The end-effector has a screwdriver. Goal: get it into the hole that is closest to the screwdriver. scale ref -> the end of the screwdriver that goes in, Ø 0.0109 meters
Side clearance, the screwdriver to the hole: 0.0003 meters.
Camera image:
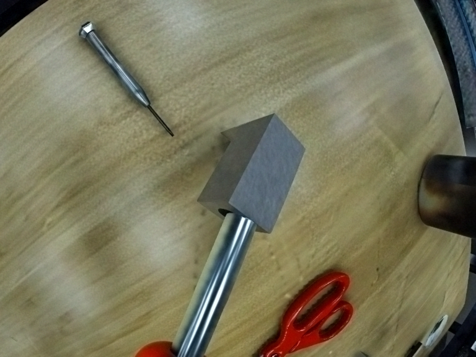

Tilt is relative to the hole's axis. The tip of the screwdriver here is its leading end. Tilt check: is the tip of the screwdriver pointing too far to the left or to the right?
left
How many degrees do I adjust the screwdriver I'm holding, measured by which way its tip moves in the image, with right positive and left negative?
4.1°
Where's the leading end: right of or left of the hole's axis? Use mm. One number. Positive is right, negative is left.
+3
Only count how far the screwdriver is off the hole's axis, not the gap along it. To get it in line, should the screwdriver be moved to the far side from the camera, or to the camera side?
To the far side from the camera, 6 mm.
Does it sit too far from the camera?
No.
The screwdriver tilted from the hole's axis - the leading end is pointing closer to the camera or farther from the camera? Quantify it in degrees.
0.9 deg closer
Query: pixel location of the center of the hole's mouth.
(232, 216)
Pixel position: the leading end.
(242, 219)
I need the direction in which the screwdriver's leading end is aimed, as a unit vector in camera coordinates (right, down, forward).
[0.37, -0.85, 0.38]
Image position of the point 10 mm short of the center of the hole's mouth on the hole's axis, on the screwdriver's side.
(219, 241)
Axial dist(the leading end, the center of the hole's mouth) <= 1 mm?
Yes
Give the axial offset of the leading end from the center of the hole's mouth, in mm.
1
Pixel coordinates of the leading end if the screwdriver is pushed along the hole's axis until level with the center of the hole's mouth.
(243, 217)
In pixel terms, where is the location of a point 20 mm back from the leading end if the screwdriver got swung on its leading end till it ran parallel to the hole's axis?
(214, 273)
